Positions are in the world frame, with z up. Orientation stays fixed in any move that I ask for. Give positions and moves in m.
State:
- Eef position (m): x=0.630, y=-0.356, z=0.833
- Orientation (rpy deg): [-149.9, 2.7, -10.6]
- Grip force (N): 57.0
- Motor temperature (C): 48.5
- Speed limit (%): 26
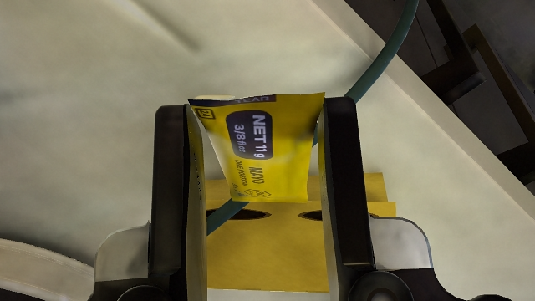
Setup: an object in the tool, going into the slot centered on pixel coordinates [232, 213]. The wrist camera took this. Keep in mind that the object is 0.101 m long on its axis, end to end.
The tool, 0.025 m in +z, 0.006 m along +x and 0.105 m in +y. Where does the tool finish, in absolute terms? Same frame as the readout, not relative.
x=0.636, y=-0.251, z=0.858
